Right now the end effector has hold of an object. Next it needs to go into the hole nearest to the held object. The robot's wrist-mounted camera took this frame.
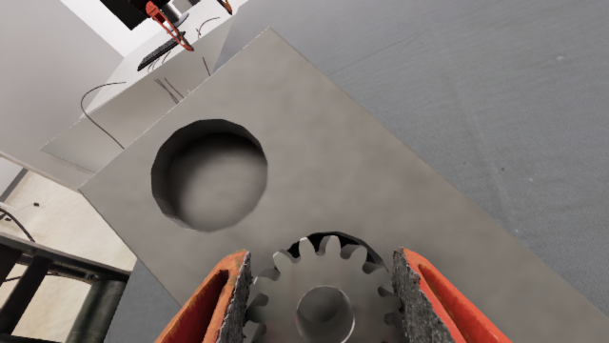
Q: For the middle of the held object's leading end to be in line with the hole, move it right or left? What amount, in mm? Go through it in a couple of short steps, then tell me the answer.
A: Leading end at [318, 298], hole at [331, 296]
Gap along the axis ≈ 7.1 mm
Pushed straight in, it lands at [317, 295]
Its miss has a component of 13.7 px left
Scale that way ≈ 2.71 px/mm
Offset = 13.7 / 2.71 = 5.1 mm
So: 5.1 mm right
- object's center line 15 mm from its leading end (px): [322, 308]
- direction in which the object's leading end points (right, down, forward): [-0.02, 0.22, 0.98]
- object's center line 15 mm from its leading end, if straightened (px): [321, 307]
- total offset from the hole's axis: 5.1 mm
